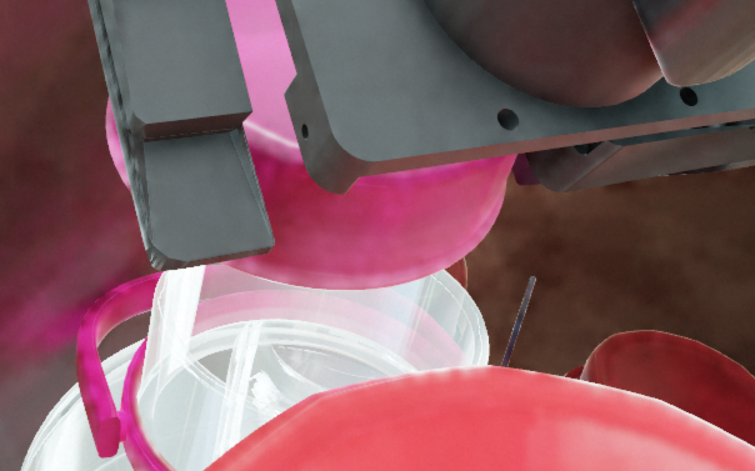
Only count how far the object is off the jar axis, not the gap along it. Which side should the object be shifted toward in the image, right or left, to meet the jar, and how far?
Right, 14.3 mm
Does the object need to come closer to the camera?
Yes.
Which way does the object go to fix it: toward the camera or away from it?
Toward the camera, 4.3 mm.
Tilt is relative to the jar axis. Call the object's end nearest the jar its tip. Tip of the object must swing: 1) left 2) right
2
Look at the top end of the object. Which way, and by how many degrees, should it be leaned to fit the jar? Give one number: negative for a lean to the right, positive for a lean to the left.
+3°
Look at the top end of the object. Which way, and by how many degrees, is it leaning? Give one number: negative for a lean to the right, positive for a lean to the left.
-3°
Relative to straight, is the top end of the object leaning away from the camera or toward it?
It leans 14 degrees toward the camera.
